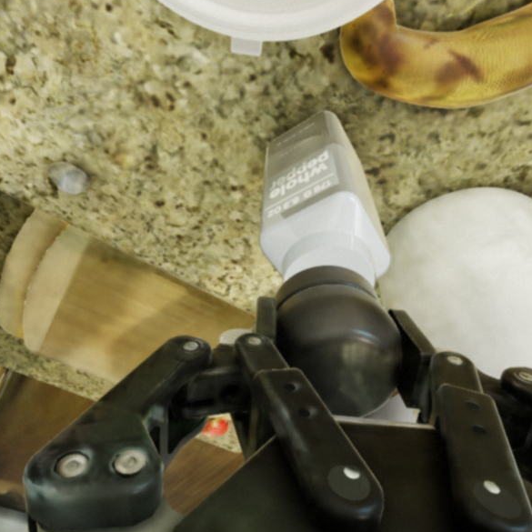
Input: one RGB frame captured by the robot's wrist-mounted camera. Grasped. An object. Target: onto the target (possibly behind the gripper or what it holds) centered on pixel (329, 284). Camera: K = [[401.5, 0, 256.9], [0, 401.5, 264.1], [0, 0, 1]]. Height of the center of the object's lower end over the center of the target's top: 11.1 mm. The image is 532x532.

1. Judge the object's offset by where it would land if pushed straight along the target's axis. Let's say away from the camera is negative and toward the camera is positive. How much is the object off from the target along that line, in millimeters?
-5.7 mm
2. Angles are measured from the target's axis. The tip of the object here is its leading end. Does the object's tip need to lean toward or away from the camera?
It needs to lean toward the camera.
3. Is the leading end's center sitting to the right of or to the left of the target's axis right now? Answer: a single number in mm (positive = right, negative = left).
-3.3
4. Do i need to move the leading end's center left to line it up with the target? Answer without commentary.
no
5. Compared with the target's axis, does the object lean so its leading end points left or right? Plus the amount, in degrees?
left, 3°
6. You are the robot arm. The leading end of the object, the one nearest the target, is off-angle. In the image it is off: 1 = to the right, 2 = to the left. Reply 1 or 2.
2
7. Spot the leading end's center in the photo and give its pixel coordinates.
(324, 311)
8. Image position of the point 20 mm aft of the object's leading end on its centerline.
(329, 340)
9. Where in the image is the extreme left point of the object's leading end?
(271, 317)
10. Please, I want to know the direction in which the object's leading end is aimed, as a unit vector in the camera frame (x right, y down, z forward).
[0.04, -0.49, 0.87]
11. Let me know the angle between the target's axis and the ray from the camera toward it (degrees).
42°
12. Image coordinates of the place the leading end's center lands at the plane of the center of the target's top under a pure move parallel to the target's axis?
(322, 293)
